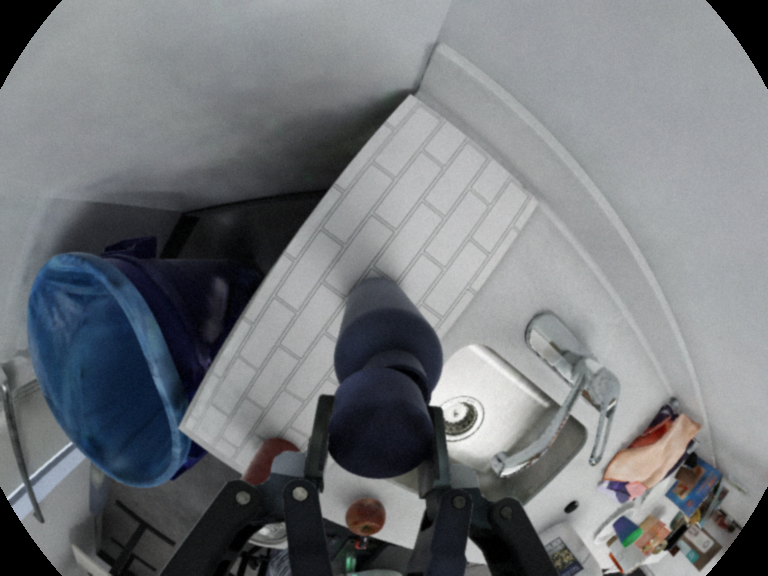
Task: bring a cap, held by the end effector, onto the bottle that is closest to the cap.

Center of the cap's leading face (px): [378, 407]
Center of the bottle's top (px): [396, 396]
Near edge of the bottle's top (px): [392, 365]
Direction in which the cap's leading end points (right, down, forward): [-0.05, -0.17, 0.98]
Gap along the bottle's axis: 13.3 mm
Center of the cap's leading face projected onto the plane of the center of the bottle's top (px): [376, 393]
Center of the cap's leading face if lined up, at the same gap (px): [399, 410]
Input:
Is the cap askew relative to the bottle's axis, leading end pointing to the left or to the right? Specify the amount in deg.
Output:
Right, 1 deg
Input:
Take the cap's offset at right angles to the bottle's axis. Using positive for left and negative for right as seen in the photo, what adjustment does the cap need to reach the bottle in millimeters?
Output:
-9.7 mm
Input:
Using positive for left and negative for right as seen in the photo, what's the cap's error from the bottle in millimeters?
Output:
+9.7 mm
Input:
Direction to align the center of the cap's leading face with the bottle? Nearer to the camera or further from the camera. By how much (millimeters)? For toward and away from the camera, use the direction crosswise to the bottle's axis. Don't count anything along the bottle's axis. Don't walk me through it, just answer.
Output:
Further, 3.8 mm
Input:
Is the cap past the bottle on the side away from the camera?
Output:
No
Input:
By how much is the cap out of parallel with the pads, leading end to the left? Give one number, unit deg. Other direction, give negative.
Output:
0
